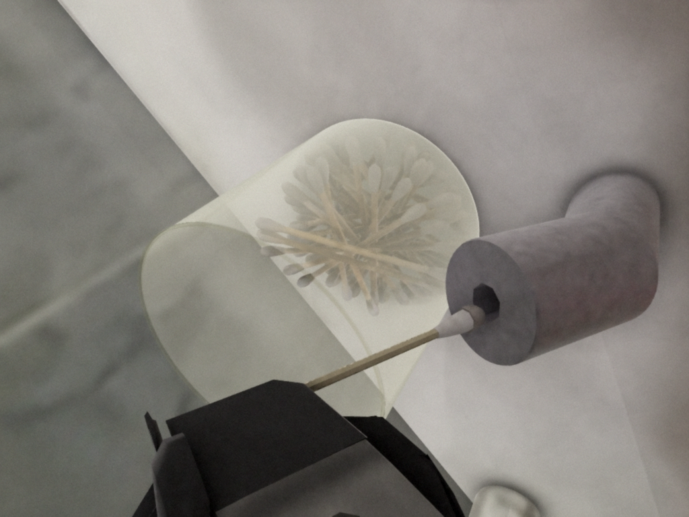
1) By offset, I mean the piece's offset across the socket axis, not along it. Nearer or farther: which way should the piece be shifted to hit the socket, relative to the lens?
Nearer
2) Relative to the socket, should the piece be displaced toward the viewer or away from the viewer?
Toward the viewer
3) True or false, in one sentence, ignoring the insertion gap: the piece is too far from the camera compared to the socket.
True, it is too far from the camera.
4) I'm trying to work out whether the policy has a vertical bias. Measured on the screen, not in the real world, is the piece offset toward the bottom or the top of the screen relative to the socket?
Bottom
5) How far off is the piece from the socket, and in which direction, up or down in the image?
1.9 mm down
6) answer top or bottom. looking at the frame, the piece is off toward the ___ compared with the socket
bottom
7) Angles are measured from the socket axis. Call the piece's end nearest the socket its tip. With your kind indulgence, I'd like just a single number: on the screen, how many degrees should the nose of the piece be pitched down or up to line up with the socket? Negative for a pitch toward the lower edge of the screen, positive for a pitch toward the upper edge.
-4°
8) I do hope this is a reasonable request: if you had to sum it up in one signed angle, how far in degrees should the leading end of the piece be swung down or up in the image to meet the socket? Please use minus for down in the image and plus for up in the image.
-4°
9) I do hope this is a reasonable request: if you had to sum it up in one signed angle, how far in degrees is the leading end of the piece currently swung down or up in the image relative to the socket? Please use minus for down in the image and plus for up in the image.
+4°
